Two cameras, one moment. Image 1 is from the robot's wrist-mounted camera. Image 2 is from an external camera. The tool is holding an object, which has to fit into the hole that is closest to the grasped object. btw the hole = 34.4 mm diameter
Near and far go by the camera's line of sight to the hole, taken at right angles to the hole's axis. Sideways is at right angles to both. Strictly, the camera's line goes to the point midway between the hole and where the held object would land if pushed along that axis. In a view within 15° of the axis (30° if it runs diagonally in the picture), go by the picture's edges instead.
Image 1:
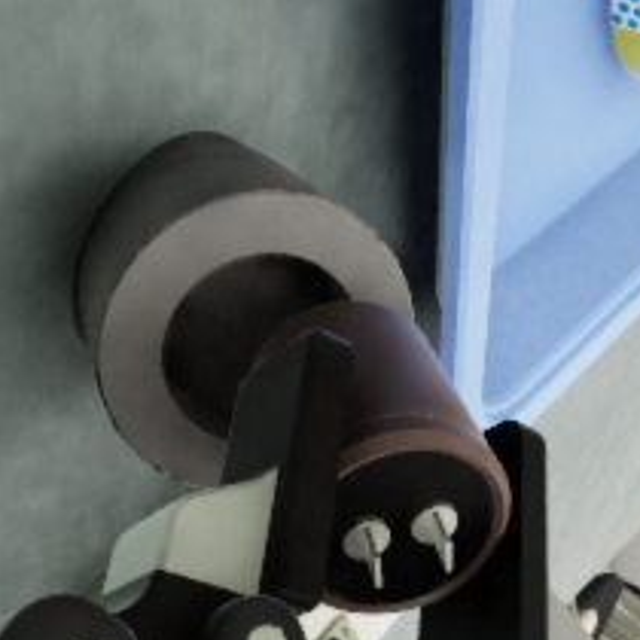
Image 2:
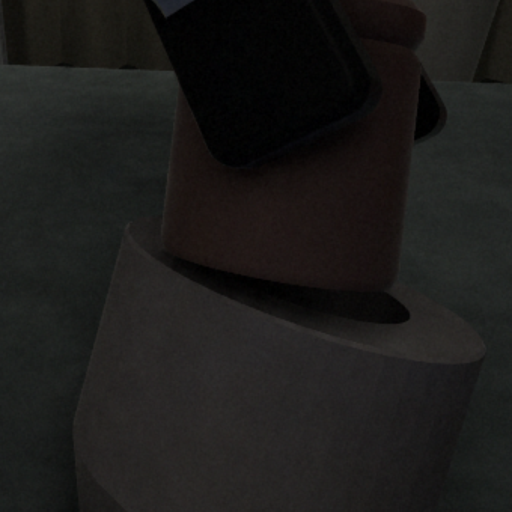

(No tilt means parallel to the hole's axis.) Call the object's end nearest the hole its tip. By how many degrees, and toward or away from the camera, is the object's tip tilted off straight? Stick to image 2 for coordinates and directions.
5 degrees, toward the camera.
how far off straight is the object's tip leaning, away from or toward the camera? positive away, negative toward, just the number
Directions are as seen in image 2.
-5°
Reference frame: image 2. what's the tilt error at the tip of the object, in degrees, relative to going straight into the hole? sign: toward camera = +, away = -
+5°
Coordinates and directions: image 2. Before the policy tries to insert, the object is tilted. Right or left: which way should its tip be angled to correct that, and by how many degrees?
Left, 9 degrees
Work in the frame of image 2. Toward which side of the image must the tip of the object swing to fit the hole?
Left
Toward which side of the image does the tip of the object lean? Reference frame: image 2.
Right
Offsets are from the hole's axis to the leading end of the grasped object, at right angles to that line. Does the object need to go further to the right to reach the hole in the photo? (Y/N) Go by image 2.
Y
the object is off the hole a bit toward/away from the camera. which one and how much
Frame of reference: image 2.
toward, 13.3 mm
